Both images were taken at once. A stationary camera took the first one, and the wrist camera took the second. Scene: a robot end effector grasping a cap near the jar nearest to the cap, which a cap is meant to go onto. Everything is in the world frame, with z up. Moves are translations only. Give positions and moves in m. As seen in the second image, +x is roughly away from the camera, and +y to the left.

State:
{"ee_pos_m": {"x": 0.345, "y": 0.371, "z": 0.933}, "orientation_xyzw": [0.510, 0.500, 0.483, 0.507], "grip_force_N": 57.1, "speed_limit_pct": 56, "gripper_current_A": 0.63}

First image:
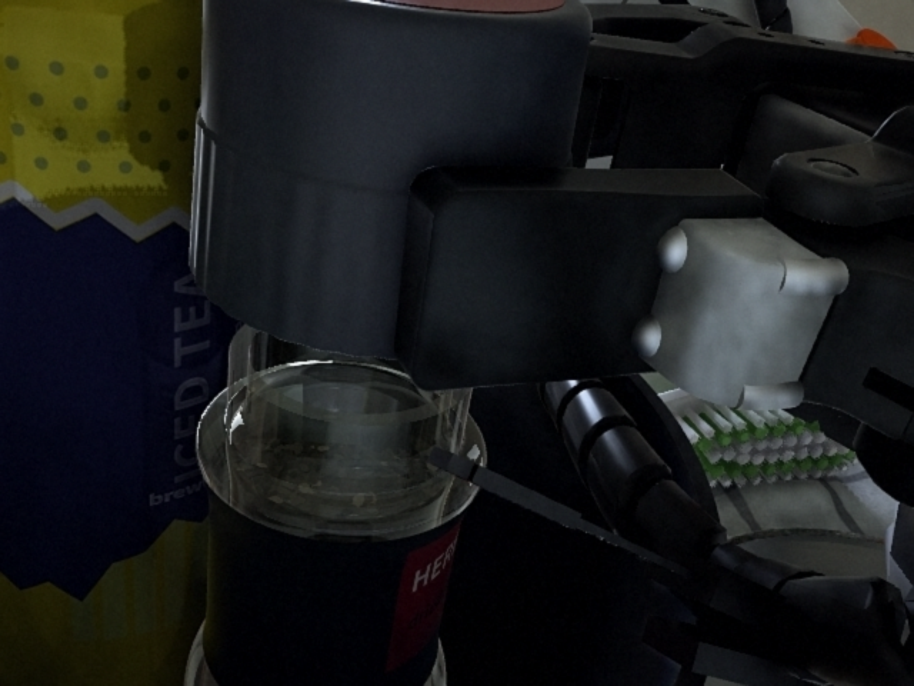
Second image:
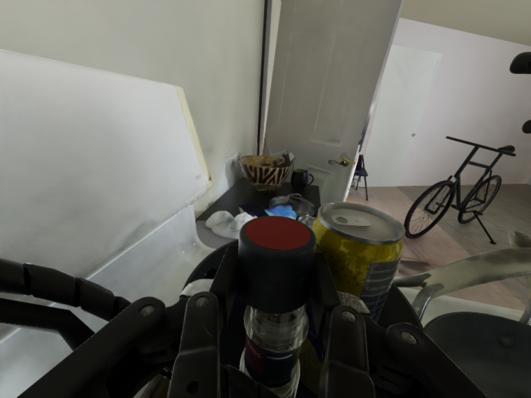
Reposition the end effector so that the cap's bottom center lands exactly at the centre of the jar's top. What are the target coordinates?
{"x": 0.345, "y": 0.367, "z": 0.918}
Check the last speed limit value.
56%
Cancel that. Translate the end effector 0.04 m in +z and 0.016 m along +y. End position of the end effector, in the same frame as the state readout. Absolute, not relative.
{"x": 0.345, "y": 0.387, "z": 0.973}
